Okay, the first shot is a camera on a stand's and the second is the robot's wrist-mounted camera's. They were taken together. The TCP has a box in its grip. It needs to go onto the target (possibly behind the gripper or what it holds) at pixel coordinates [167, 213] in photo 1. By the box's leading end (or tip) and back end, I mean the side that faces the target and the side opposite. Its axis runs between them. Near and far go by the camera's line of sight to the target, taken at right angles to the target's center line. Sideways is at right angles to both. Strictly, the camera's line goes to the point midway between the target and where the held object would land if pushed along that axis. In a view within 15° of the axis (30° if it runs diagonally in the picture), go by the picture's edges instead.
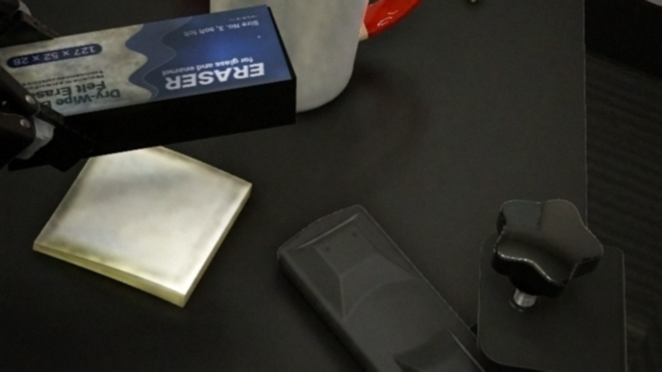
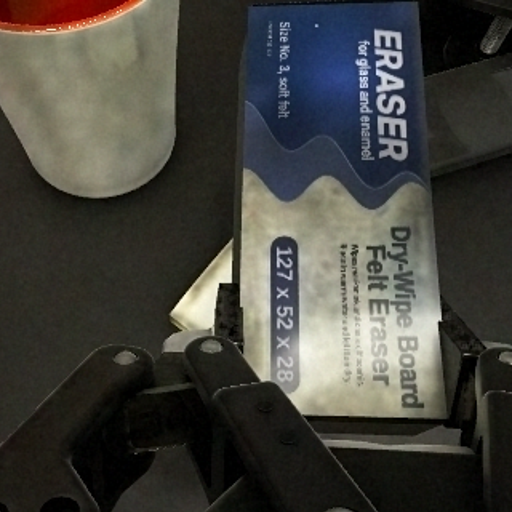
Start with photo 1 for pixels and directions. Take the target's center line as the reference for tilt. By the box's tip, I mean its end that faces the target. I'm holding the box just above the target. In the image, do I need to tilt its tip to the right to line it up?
No
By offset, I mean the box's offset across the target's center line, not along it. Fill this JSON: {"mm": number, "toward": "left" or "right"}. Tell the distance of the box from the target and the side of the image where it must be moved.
{"mm": 14.0, "toward": "right"}
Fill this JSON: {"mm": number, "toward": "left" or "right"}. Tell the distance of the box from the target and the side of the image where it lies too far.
{"mm": 14.0, "toward": "left"}
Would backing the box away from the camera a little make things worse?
Yes
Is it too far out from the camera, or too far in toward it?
Too far out from the camera, 5.3 mm.
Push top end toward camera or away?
toward
